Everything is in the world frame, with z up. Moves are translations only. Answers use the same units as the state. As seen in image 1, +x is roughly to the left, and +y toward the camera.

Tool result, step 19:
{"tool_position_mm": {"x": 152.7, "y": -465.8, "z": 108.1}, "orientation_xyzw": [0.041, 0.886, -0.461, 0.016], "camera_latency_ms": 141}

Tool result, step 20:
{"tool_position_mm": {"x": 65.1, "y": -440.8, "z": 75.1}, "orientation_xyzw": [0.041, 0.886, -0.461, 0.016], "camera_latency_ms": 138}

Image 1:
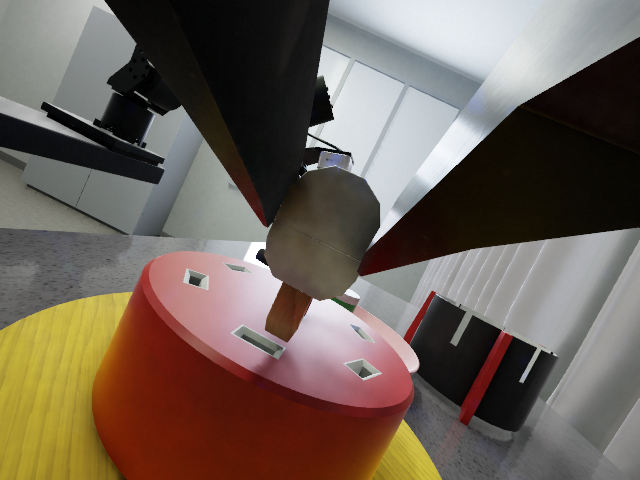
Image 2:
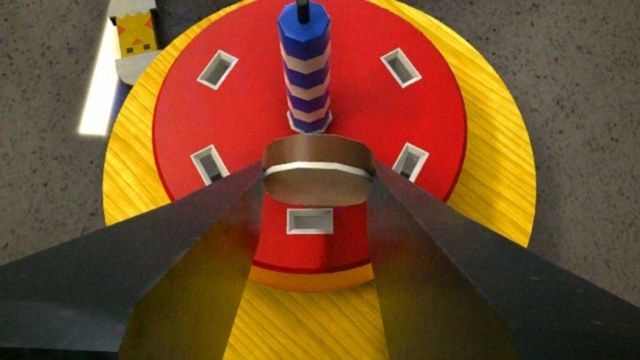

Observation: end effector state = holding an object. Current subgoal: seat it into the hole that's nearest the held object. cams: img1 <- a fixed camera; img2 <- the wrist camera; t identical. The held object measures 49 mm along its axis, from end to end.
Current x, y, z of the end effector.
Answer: {"x": 65.1, "y": -440.8, "z": 75.1}

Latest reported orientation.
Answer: [0.041, 0.886, -0.461, 0.016]

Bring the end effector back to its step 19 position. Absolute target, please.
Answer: {"x": 152.7, "y": -465.8, "z": 108.1}
